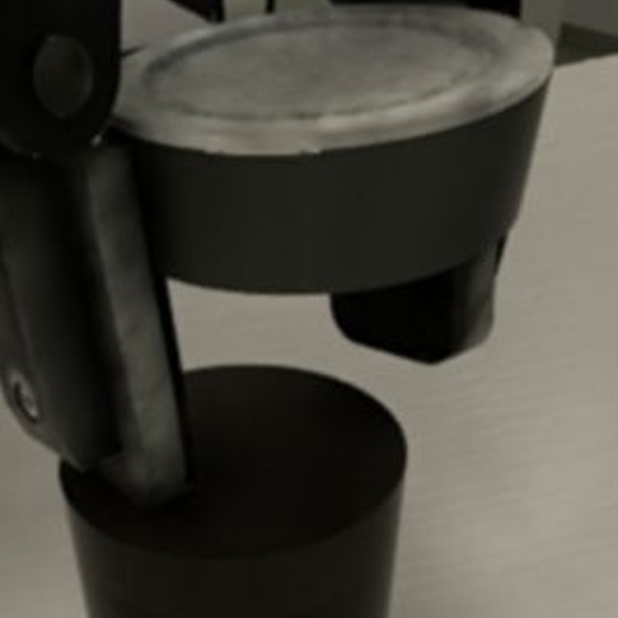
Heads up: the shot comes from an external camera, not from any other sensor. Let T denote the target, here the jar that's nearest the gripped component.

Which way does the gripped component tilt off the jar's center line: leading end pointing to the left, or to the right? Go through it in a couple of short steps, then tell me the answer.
Leading end at [303, 201]
10 mm back along its center line: [309, 95]
If it were straight, that would be at [305, 94]
The difference has a component of 3.9 px to the right
At about 10.98 px/mm, that's 3.9 / 10.98 = 0.4 mm
Its top leans asin(0.4 / 10) = 2° that way, so its leading end points to the left
=> Left
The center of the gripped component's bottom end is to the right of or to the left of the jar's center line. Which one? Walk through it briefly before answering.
Leading end at [303, 201], jar at [225, 447]
Gap along the axis ≈ 25.2 mm
Pushed straight on, it lands at [299, 413]
Its miss has a component of 75.2 px to the right
Scale that way ≈ 8.54 px/mm
Offset = 75.2 / 8.54 = 8.8 mm
=> Right
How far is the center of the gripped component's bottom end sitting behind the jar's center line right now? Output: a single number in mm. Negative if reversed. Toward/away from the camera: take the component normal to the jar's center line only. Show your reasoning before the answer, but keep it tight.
Leading end at [303, 201], jar at [225, 447]
Gap along the axis ≈ 25.2 mm
Pushed straight on, it lands at [299, 413]
Its miss has a component of 30.7 px away from the viewer
Scale that way ≈ 4.53 px/mm
Offset = 30.7 / 4.53 = 6.8 mm
=> 6.8
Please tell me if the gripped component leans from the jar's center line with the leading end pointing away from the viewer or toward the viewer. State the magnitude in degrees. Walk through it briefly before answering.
If it were straight, the gripped component would be seen about 71° from end-on
It's seen about 68° from end-on
Its top leans 71 - 68 = 3° toward the viewer, so its leading end points away from the viewer
=> 3° away
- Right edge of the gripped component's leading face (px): [516, 186]
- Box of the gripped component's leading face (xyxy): [108, 132, 519, 295]
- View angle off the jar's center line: 56°
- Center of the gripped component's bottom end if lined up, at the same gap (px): [214, 235]
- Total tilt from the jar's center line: 3°
